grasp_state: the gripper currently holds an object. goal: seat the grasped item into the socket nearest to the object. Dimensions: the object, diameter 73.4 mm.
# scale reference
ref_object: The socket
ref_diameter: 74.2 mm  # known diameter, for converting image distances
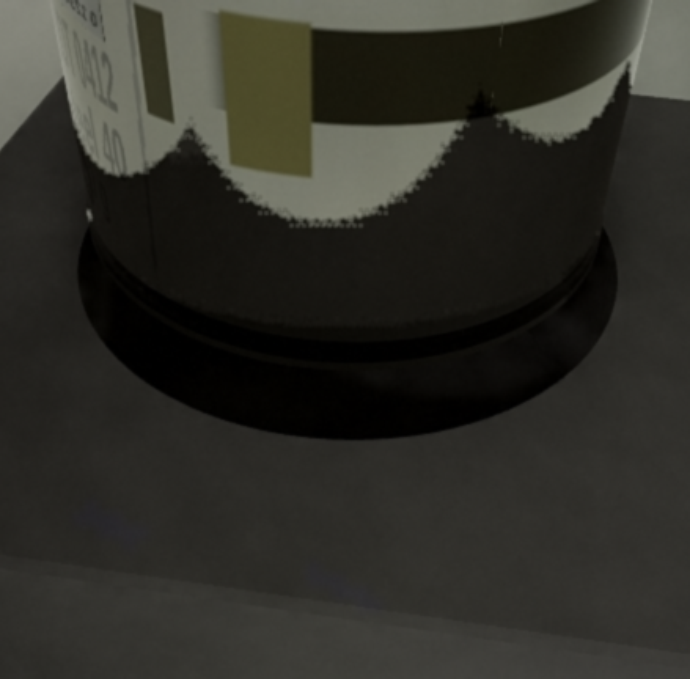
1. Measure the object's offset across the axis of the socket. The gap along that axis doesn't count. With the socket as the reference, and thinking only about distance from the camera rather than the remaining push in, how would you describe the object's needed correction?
Closer to the camera
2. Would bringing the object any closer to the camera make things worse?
No
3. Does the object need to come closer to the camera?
Yes.
